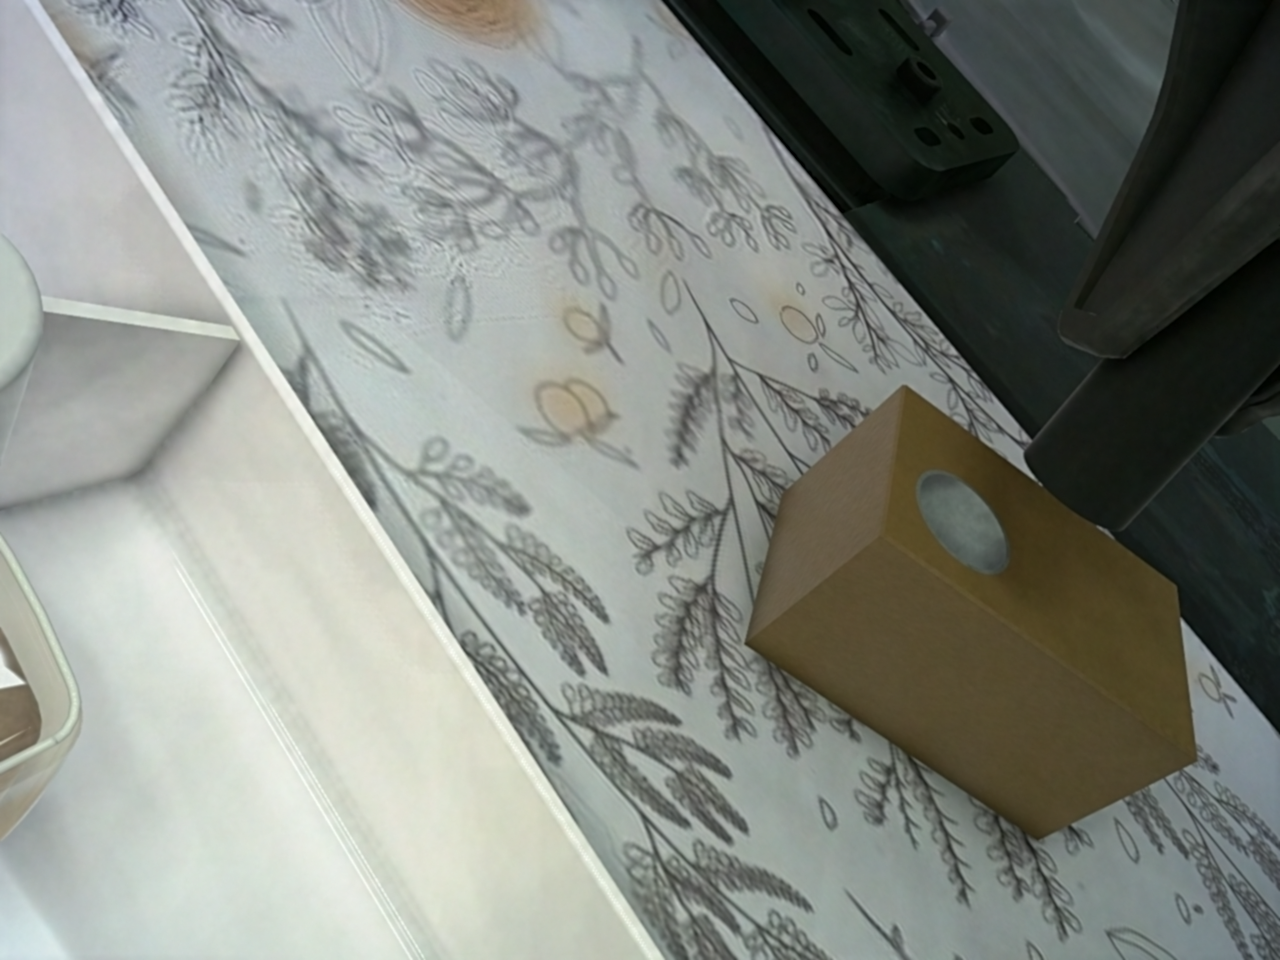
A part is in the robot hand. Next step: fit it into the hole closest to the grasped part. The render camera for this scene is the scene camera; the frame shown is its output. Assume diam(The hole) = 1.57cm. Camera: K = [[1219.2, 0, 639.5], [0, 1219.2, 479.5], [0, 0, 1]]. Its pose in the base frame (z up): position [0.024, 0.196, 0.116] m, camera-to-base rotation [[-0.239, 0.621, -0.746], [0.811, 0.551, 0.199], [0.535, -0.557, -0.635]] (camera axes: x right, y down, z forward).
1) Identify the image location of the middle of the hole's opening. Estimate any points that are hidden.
(963, 520)

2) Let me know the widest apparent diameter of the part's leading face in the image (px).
126

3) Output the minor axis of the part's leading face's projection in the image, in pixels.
35

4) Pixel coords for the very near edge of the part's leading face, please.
(1056, 500)

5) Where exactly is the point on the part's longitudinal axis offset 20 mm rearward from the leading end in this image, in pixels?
(1187, 362)

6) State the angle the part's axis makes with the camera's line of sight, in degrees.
73.7

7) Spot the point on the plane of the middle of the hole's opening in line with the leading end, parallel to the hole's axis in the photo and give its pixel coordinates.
(965, 567)

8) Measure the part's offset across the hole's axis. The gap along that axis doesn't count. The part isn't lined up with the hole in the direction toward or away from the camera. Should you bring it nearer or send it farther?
Farther

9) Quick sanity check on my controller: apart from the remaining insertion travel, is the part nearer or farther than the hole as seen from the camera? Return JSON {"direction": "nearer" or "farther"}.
{"direction": "nearer"}

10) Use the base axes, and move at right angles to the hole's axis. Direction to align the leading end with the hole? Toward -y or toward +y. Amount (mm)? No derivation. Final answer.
0.8 mm -y

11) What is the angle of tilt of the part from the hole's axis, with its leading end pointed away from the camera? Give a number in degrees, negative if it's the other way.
-8.7

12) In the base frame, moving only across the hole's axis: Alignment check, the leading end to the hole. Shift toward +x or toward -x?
-x

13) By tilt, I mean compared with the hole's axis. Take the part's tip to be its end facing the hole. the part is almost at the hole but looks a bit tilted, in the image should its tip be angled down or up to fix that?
its tip should be angled up.

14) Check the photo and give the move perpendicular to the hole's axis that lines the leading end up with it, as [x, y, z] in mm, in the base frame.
[-8.9, -0.8, 0.0]

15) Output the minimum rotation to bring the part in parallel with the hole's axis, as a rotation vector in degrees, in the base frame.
[-6, 13, 0]

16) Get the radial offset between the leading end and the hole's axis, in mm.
9.0

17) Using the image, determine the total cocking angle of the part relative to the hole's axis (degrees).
14.3
